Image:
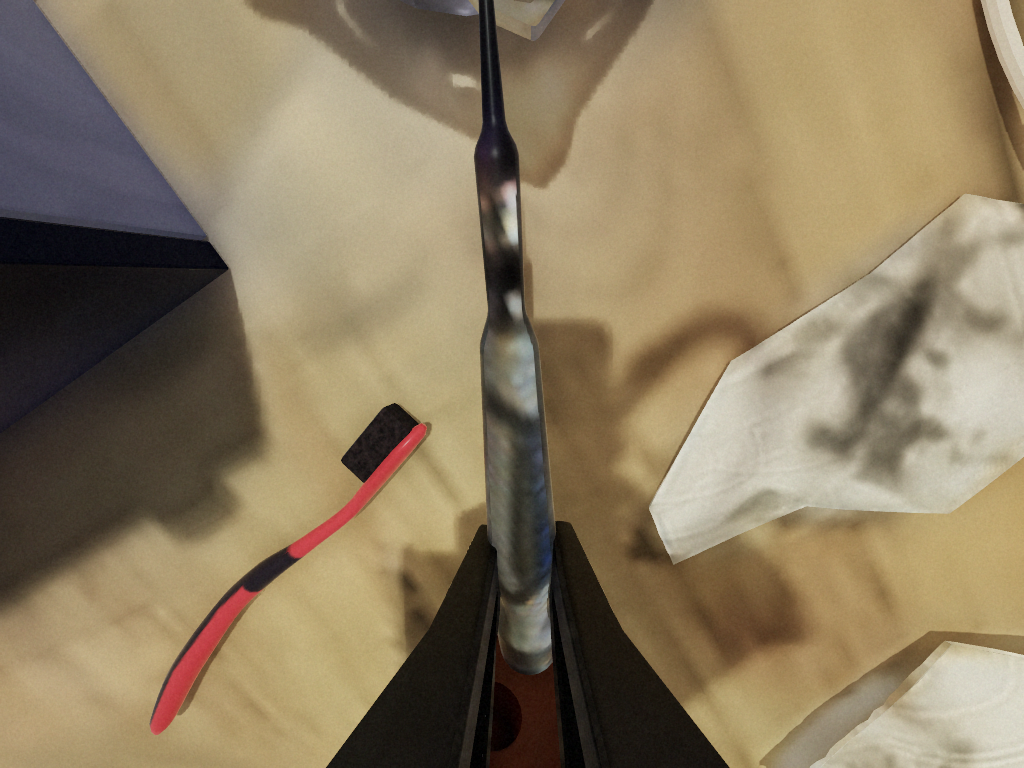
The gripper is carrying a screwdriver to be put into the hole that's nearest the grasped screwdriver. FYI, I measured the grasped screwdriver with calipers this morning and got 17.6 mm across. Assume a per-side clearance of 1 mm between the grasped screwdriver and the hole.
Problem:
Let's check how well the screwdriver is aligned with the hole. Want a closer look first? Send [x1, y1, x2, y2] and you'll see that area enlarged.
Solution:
[280, 388, 660, 768]
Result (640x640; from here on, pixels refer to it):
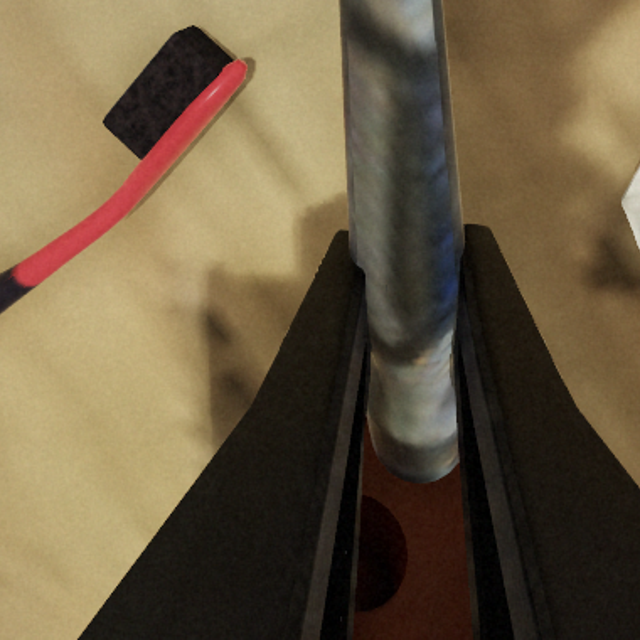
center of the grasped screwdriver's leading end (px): (419, 428)
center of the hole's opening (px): (354, 547)
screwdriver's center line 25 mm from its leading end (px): (413, 338)
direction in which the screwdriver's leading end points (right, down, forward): [0.06, 0.88, 0.47]
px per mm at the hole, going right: 5.6
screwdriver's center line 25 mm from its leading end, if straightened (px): (447, 311)
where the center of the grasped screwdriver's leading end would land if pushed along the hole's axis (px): (392, 537)

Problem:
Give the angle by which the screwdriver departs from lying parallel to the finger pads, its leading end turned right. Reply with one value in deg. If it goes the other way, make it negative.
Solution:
+3

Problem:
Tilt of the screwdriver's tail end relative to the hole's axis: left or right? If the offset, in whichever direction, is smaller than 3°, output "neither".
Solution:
left

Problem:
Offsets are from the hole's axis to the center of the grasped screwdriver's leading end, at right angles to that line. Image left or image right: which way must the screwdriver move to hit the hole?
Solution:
Image left

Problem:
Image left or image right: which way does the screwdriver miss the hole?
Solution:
Image right

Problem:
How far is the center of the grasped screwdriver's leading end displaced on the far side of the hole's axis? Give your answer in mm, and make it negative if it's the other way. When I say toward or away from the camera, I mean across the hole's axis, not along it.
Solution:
+4.1

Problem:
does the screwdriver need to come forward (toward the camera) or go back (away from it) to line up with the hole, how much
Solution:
forward, 4.1 mm

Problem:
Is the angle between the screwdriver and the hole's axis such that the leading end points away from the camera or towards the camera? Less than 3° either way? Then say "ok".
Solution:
away

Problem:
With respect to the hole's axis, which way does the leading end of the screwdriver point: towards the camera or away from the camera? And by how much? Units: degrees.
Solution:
16° away
